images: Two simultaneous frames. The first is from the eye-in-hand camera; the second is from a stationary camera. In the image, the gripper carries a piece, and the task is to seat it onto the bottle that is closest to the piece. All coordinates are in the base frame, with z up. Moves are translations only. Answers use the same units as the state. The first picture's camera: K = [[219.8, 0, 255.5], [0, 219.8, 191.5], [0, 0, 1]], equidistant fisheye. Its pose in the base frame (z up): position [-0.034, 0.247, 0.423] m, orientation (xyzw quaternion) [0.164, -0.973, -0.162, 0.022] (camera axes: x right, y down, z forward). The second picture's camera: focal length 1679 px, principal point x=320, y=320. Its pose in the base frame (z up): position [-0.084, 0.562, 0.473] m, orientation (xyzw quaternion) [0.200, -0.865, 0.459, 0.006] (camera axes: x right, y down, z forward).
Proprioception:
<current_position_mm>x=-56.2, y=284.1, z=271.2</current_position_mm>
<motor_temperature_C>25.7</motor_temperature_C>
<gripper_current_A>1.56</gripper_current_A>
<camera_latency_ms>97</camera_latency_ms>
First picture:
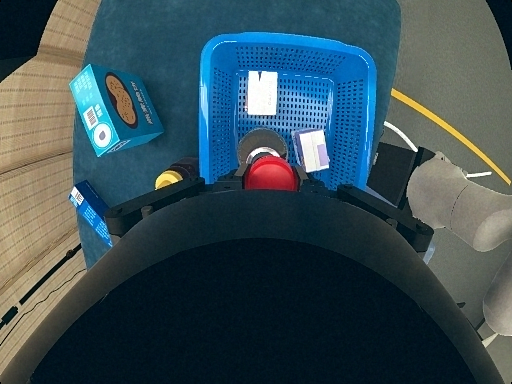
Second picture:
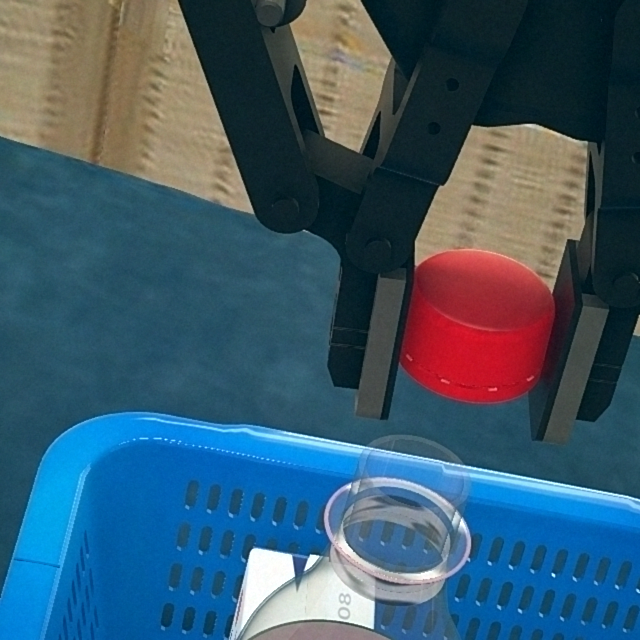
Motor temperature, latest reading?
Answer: 25.7 C
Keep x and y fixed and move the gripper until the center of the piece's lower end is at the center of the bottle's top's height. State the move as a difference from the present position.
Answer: x=0.0, y=0.0, z=-31.9
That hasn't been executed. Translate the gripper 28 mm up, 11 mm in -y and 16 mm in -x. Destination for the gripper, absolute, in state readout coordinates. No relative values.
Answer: x=-72.2, y=273.1, z=299.2
